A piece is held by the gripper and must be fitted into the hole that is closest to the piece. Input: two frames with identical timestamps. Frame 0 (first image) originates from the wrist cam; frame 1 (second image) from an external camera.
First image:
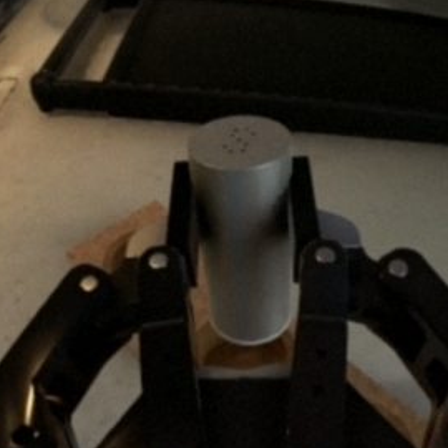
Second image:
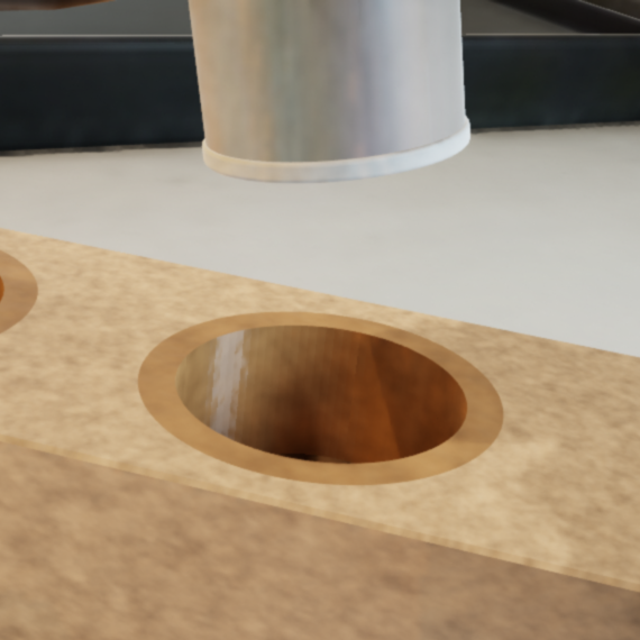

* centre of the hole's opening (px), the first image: [244, 353]
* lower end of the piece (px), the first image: [250, 312]
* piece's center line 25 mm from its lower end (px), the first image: [247, 269]
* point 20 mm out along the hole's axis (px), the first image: [248, 332]
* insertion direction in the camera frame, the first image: [-0.10, 0.77, 0.63]
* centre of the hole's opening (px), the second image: [322, 387]
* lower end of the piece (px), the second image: [336, 147]
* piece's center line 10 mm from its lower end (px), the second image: [330, 66]
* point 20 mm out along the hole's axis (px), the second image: [339, 246]
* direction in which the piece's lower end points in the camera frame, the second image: [0.08, 0.93, 0.36]
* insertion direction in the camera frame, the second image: [-0.11, 0.91, 0.41]
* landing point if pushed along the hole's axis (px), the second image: [310, 380]
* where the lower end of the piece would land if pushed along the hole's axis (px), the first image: [243, 349]
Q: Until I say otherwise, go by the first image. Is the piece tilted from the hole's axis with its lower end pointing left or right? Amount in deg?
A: 9° right
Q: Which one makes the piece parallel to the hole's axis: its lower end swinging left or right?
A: left
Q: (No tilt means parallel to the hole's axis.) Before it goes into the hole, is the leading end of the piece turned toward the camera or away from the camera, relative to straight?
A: toward
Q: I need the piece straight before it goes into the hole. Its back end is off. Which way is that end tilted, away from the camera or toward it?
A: Away from the camera.
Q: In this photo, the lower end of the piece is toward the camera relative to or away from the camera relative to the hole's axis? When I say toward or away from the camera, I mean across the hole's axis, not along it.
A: away
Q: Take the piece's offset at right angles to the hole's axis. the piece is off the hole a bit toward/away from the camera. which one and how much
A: away, 2.2 mm
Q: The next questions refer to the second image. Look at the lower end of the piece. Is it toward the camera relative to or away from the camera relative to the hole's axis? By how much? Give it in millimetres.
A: 1.6 mm away
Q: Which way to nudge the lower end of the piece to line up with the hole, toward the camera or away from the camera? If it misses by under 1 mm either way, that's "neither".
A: toward
